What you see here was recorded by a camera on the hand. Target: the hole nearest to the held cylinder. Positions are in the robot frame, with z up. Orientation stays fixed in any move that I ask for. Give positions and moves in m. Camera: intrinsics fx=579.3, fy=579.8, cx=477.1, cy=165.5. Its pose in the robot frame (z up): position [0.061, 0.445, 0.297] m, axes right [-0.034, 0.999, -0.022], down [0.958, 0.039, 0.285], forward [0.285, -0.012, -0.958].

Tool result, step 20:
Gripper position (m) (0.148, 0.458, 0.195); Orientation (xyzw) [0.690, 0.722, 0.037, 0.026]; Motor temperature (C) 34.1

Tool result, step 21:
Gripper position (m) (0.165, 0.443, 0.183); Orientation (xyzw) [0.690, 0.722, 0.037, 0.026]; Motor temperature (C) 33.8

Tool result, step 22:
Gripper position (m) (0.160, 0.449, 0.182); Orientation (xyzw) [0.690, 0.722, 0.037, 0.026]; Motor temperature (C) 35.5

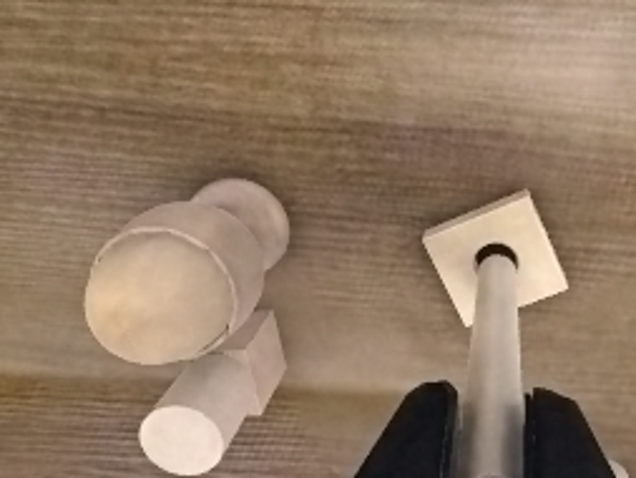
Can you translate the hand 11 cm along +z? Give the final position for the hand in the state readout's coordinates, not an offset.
(0.160, 0.449, 0.292)
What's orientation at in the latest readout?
[0.690, 0.722, 0.037, 0.026]
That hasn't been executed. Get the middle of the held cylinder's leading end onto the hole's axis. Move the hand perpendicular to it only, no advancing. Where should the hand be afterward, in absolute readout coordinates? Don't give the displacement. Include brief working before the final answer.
Now at (0.160, 0.449, 0.182)
Move by (-0.003, -0.001, 0.000)
x: 0.160 - 0.003 = 0.157
y: 0.449 - 0.001 = 0.448
z: 0.182 + 0.000 = 0.182
So: (0.157, 0.448, 0.182)
